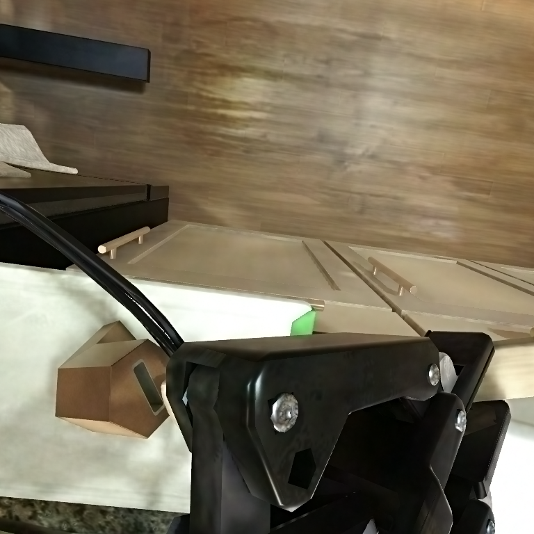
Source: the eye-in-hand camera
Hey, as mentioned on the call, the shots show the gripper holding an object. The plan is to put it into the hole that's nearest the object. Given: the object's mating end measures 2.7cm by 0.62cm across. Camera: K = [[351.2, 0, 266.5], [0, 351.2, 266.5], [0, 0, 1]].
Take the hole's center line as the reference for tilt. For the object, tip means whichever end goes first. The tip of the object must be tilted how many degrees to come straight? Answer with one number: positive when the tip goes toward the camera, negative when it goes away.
-8.0°
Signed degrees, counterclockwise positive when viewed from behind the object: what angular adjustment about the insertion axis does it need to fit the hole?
+4.2
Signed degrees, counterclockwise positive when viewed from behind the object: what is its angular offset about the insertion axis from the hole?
-4.2
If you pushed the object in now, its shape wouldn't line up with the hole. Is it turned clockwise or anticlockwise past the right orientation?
It's turned clockwise past it.
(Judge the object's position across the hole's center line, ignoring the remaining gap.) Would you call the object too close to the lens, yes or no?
No
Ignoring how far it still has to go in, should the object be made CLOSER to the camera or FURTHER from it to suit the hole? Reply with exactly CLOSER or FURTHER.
CLOSER
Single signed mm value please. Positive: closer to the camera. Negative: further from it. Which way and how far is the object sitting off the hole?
-4.1
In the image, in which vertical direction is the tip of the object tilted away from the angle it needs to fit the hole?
Down
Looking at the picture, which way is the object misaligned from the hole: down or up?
Down
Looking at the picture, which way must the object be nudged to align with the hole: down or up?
Up
